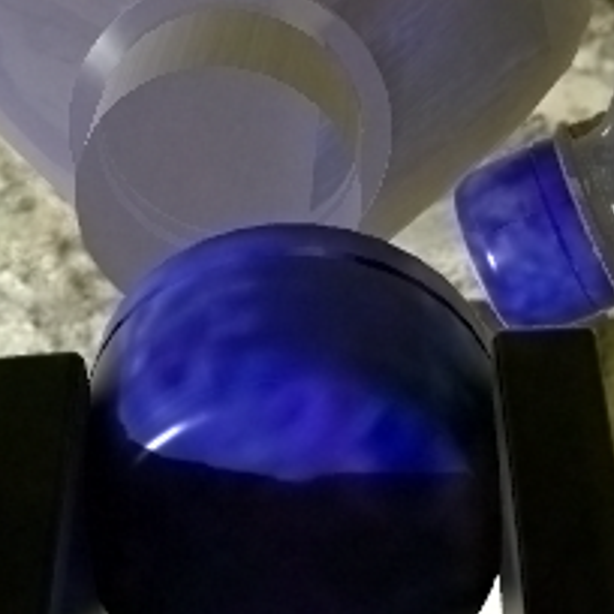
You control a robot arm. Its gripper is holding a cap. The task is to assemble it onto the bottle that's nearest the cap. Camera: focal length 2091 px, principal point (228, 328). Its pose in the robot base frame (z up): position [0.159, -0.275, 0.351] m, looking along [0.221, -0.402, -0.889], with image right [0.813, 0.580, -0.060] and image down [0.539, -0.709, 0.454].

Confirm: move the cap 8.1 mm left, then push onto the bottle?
Not yet. Tilt the cap's tail end 7° to the near side, pivoting on its leading end. Then make that move, and slide it straight on.
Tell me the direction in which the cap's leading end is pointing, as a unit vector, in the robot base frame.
[-0.09, 0.08, -0.99]
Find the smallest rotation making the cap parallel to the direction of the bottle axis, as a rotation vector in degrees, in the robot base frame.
[-5, -5, 0]
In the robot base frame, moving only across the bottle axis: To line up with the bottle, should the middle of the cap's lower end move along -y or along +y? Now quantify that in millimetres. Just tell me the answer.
-y, 4.4 mm
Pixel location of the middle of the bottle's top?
(217, 202)
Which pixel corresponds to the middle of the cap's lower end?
(294, 396)
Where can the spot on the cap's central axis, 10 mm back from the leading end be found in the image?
(292, 478)
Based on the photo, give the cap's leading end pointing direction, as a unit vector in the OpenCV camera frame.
[0.04, -0.56, 0.83]
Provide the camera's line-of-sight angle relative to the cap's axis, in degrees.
36°
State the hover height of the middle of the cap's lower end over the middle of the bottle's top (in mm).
35.3 mm
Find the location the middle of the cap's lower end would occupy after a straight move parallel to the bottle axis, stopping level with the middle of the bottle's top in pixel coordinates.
(306, 207)
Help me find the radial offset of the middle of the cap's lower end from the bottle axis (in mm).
8.1 mm
